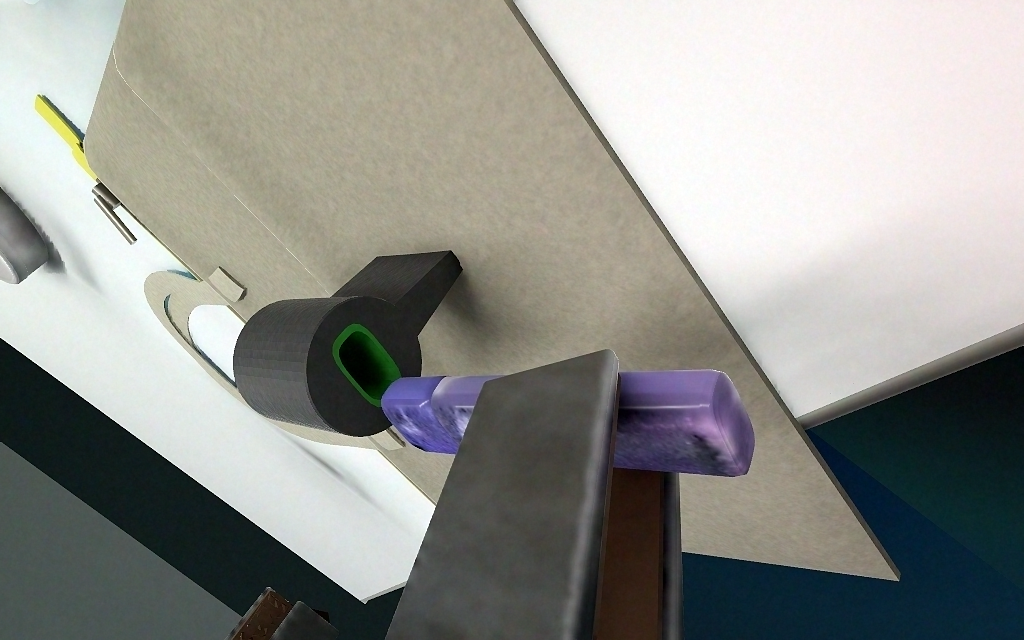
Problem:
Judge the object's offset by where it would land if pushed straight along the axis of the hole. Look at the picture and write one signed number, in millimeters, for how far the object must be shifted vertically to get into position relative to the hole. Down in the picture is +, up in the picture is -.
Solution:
-11.7 mm

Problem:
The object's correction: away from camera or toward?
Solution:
Away from the camera.

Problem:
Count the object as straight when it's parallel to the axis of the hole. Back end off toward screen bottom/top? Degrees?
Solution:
Toward screen top, 5°
